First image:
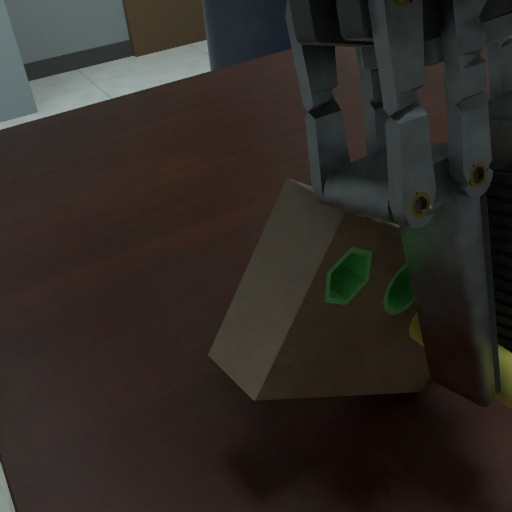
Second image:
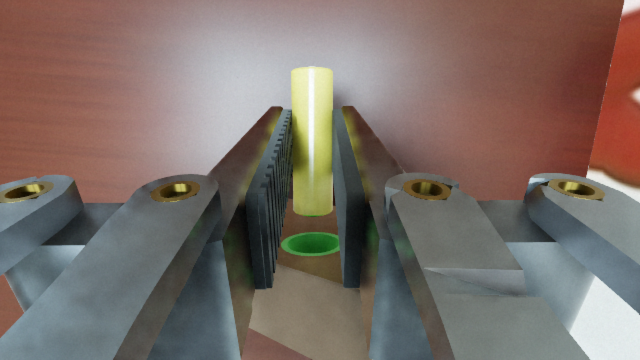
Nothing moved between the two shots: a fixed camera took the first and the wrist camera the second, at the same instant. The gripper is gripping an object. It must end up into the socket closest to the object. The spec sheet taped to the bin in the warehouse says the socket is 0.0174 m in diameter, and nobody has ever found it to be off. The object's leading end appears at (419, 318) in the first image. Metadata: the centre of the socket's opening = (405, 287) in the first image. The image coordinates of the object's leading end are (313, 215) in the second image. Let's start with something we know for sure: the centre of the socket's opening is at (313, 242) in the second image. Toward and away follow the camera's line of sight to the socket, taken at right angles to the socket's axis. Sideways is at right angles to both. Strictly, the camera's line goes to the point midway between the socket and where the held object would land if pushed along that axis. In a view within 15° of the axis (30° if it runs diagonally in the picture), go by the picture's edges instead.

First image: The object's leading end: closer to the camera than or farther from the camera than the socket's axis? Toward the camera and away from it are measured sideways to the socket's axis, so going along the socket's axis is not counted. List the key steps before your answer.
The first image: leading end at (419, 318), socket at (405, 287)
The second image: leading end at (313, 215), socket at (313, 242)
Let g be the gap along the axis, d the offset away from the first image's camera, and s the offset downward in the first image
s ≈ 6.3 mm
In the first image it looks 9.3 mm out along the axis: 0.87 g + 0.48 d - 0.01 s = 9.3
In the second image it looks 0.2 mm across the axis (right is positive): -0.66 d + 0.75 s = 0.2
Solving: g = 7.0 mm, d = 6.9 mm
So: Farther
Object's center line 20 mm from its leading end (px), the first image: (467, 350)
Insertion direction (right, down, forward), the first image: [-0.60, -0.44, 0.67]
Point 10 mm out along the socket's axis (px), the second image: (312, 214)
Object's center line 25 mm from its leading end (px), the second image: (312, 145)
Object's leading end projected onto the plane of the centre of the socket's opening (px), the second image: (313, 233)
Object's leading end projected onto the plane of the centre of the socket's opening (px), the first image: (403, 308)
